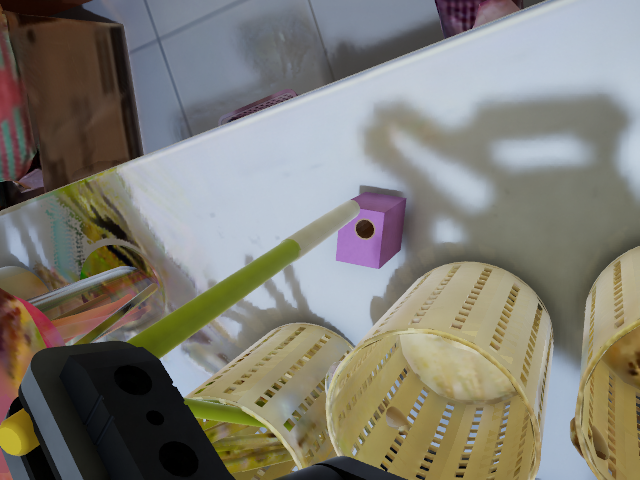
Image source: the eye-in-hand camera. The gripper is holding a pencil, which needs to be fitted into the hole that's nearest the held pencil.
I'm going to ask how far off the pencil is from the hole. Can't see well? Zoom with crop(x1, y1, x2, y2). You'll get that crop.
crop(290, 110, 440, 260)
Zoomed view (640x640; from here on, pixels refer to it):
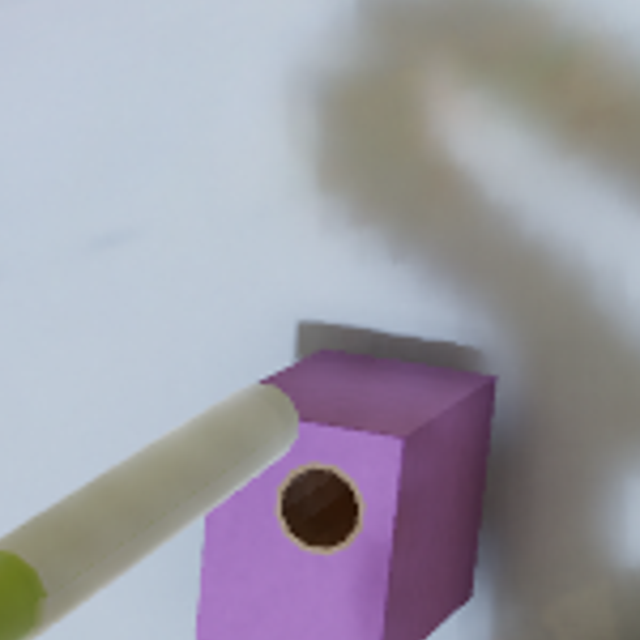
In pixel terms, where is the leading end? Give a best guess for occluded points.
(266, 418)
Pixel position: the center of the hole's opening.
(319, 508)
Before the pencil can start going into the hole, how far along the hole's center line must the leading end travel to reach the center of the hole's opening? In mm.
47 mm
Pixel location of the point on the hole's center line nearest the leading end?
(162, 614)
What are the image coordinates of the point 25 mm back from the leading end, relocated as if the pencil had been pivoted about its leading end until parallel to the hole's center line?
(166, 473)
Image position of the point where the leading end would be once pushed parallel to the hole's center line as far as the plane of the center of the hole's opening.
(413, 335)
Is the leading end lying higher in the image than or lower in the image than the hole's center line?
Higher
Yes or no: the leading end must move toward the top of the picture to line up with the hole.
No
